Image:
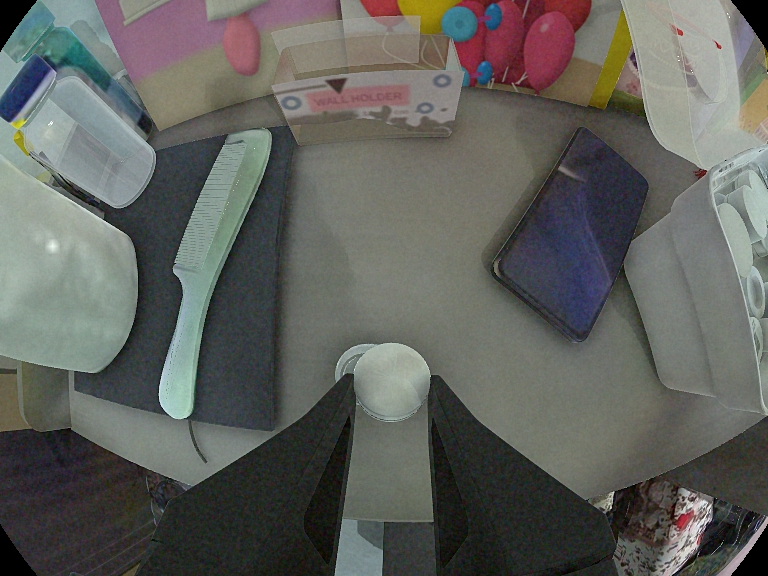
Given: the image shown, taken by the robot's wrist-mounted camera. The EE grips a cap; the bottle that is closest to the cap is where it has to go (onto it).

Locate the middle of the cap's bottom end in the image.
(390, 386)

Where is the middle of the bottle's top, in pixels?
(364, 377)

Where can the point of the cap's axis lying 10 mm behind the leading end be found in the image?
(391, 379)

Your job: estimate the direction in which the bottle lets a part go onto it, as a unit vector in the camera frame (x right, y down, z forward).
[0.05, 0.19, 0.98]

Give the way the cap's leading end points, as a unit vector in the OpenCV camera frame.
[-0.01, 0.52, 0.85]

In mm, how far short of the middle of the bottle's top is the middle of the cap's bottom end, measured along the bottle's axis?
Unclear from nearly end-on: probably 2 to 17 mm. A side view would help.

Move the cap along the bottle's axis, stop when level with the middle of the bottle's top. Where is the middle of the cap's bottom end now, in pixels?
(391, 381)

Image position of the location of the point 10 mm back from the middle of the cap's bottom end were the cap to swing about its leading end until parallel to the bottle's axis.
(390, 389)

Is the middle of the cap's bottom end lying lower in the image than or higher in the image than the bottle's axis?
lower

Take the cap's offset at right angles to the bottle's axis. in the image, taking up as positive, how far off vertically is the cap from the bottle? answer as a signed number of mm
-1.7 mm

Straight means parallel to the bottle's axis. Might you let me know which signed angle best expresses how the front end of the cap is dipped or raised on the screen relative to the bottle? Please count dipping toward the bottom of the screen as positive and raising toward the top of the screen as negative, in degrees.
+21°

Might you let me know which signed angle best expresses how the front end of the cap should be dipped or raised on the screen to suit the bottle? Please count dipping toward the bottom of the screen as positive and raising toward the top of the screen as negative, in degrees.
-21°

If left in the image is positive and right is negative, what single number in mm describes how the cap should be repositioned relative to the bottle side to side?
+11.7 mm

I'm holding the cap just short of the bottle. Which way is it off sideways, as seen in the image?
Right.

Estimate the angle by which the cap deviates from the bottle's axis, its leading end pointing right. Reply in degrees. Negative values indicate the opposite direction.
-3

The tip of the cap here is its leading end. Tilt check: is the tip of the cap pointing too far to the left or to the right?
left
